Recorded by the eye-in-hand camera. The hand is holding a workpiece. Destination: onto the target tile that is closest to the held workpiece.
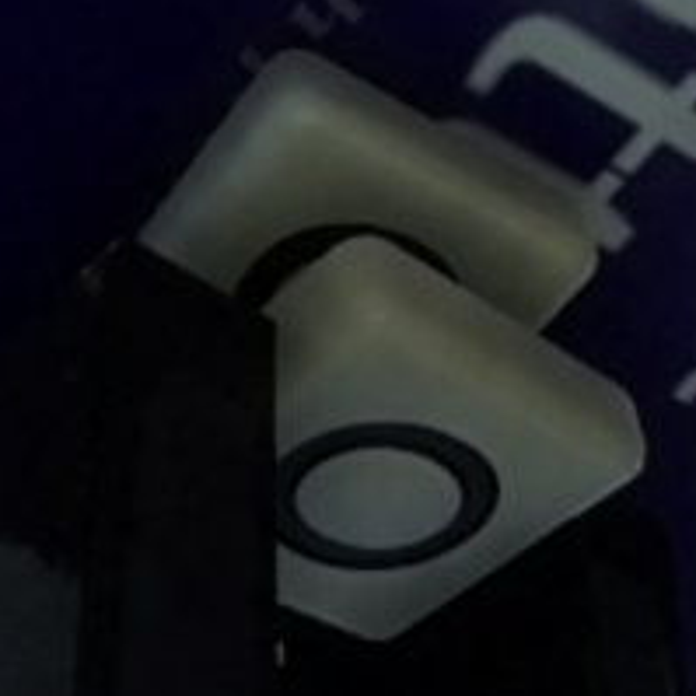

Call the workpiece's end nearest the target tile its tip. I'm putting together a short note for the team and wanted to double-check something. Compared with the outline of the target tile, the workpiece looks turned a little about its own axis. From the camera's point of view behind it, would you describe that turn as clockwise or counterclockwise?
Clockwise
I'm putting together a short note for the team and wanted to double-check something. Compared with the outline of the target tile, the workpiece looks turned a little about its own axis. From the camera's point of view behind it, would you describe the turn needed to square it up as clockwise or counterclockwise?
Counterclockwise
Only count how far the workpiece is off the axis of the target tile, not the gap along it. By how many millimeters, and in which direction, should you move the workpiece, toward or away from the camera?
2.7 mm toward the camera
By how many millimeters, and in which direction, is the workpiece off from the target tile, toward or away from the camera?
2.7 mm away from the camera
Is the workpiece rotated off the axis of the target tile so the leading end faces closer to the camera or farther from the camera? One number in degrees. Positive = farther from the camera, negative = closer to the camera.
-6
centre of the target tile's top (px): [346, 317]
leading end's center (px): [367, 427]
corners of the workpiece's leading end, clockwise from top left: [82, 457], [360, 218], [645, 398], [373, 587]
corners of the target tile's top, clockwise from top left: [292, 81], [619, 261], [389, 503], [73, 373]
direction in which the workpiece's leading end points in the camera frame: [-0.13, -0.75, 0.64]
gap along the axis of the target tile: 5.2 mm
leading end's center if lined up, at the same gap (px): [359, 387]
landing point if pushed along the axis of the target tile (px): [355, 356]
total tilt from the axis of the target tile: 6 degrees
